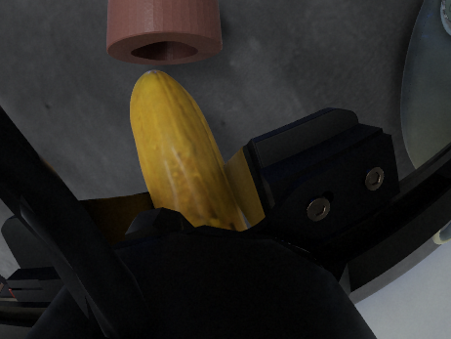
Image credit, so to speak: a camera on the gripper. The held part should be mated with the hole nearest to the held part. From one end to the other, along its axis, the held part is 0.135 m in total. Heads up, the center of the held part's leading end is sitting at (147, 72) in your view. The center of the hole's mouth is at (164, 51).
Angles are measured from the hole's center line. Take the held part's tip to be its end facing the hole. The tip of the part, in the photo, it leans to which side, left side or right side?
left
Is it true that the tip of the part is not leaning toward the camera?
Yes
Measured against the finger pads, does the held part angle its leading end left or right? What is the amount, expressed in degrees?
left, 1 degree
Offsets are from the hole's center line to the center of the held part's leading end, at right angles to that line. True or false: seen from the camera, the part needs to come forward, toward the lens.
False
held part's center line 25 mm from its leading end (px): (165, 118)
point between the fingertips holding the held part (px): (195, 185)
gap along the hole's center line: 11.5 mm
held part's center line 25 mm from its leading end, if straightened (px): (148, 122)
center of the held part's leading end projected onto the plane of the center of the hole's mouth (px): (146, 50)
